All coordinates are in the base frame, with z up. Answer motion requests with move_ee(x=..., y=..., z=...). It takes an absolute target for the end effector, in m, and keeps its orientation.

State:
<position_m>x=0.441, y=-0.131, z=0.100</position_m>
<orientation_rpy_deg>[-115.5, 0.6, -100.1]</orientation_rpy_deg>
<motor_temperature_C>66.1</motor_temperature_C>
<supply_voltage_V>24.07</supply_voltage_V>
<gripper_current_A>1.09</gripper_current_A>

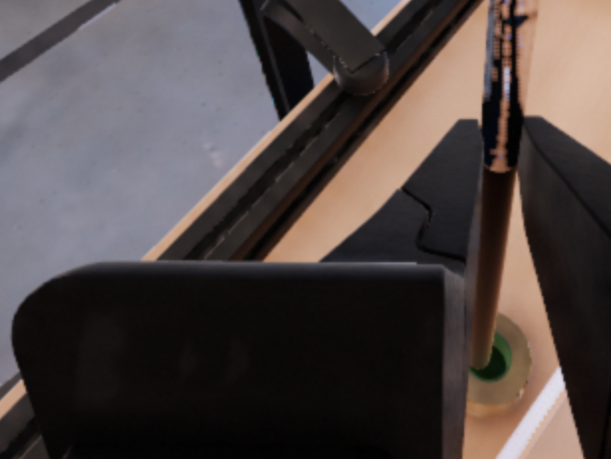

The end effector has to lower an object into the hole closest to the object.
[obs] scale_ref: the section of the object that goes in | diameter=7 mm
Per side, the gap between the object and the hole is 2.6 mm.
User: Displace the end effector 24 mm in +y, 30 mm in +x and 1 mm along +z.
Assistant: move_ee(x=0.471, y=-0.107, z=0.101)
